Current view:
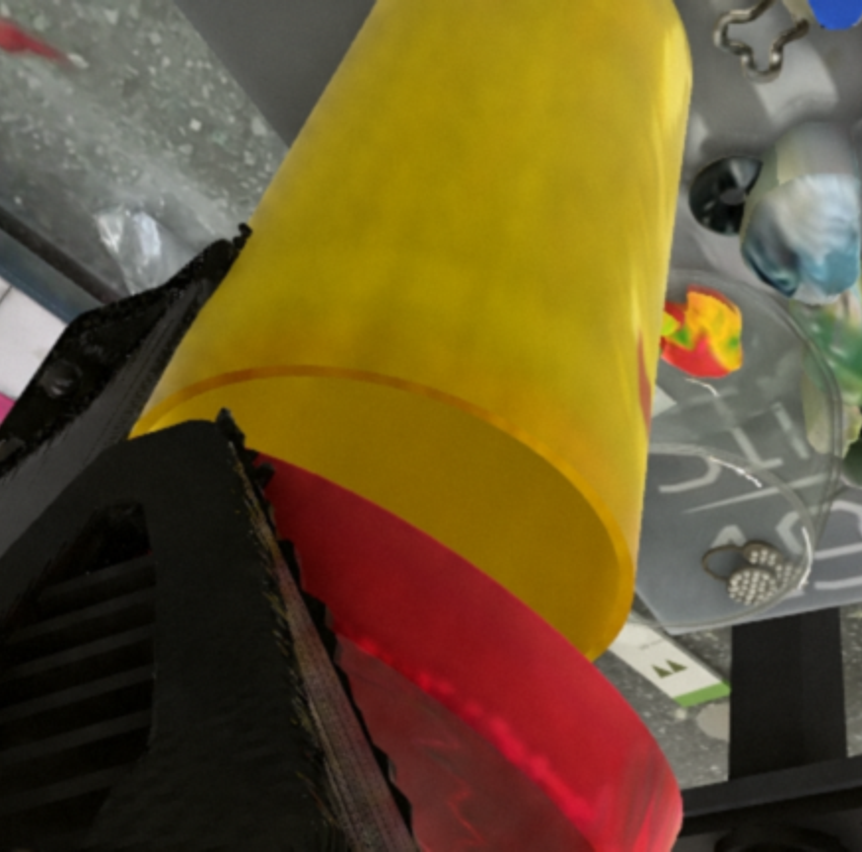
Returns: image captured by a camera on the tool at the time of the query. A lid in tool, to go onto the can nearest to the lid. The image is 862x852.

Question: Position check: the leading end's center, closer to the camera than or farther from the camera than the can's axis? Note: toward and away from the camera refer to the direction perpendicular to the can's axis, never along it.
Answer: Closer

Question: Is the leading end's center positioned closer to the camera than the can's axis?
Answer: Yes

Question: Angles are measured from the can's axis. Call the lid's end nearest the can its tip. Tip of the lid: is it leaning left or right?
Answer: Right.

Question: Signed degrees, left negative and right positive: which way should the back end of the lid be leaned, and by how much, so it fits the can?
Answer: +17°

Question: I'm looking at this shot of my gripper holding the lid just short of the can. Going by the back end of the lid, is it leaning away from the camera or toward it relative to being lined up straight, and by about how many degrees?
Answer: Away from the camera, 11°

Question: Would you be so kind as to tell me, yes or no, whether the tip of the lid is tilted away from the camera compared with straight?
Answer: No

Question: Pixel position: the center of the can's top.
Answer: (367, 559)

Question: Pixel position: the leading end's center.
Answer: (367, 665)

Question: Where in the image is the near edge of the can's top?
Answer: (416, 380)

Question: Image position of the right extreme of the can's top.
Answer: (621, 634)

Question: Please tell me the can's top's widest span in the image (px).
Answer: 533 px

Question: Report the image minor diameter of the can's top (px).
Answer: 310 px

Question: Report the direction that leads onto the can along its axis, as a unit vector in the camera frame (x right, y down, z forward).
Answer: [0.22, -0.71, 0.67]

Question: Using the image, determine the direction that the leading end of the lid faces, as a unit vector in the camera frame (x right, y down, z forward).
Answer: [0.51, -0.71, 0.49]

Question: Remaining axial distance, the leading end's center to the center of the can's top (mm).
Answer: 25.9 mm

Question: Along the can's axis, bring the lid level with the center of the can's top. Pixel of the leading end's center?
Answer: (409, 516)
